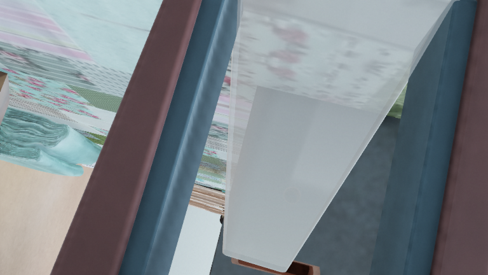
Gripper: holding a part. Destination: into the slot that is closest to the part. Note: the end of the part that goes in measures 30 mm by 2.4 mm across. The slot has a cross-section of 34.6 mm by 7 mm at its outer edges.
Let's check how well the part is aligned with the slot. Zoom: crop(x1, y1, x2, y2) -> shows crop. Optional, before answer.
crop(150, 65, 360, 275)
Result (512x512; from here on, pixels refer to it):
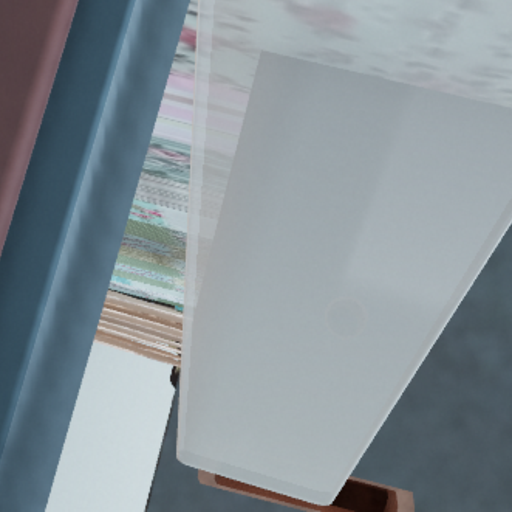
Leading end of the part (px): (253, 479)
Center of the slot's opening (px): (306, 487)
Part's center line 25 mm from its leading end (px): (264, 445)
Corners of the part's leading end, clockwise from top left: (181, 451), (330, 495), (326, 508), (177, 463)
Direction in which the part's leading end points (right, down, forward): [-0.05, 0.44, 0.89]
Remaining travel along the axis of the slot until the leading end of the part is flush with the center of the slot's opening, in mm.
Hard to tell when looking along the axis: probably 0 to 8 mm. A look from the side would help.
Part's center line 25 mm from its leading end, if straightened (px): (250, 489)
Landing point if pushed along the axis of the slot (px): (254, 478)
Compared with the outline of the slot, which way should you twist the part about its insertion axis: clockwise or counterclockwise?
Twist it counterclockwise.
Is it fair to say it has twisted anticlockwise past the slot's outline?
No
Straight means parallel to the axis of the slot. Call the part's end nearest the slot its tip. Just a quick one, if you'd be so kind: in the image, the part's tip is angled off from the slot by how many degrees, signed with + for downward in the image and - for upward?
+17°
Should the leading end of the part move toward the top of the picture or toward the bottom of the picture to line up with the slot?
Down
